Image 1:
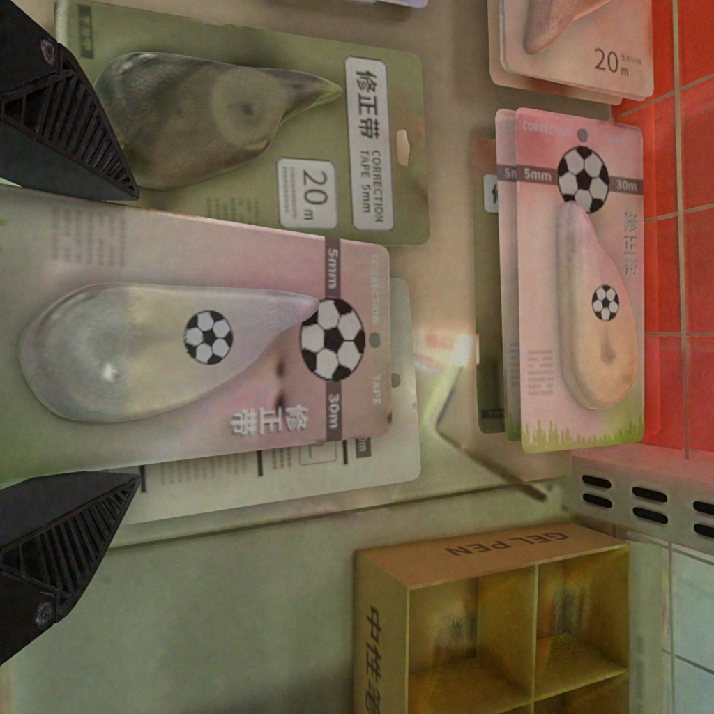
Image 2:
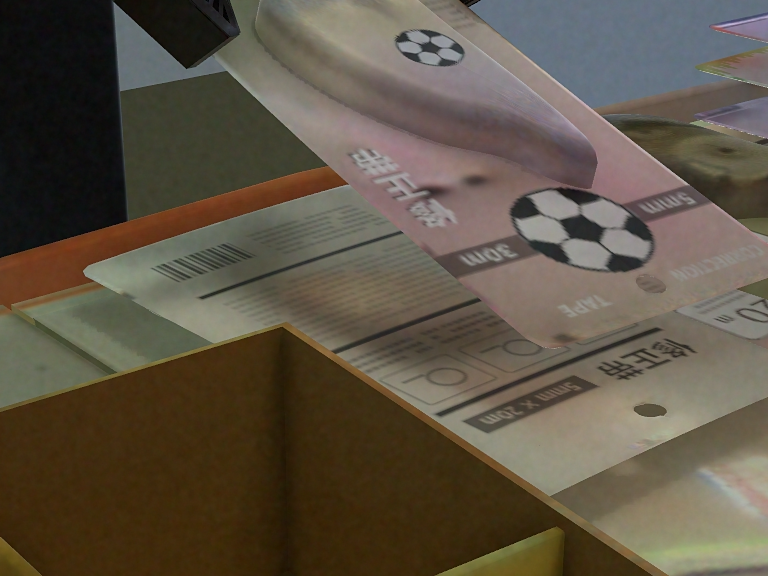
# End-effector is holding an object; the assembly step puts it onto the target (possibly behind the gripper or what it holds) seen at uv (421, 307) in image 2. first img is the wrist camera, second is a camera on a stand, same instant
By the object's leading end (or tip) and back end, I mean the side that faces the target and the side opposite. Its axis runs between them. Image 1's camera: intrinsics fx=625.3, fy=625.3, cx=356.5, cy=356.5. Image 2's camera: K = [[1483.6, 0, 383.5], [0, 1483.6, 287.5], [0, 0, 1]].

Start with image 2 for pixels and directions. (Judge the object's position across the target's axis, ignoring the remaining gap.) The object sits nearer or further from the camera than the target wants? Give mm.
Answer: Further, 27.7 mm.
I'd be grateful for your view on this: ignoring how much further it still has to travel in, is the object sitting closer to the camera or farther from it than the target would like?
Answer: farther
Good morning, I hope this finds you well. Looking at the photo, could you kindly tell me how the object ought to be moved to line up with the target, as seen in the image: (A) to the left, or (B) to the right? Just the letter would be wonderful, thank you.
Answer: A
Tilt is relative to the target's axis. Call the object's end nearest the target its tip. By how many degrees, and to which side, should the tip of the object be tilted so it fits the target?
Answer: 10.8° to the right
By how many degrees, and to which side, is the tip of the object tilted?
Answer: 10.8° to the left
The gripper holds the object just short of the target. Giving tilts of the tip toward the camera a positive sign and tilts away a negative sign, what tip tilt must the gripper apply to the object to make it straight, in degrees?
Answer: +15.2°
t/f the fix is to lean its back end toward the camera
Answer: false
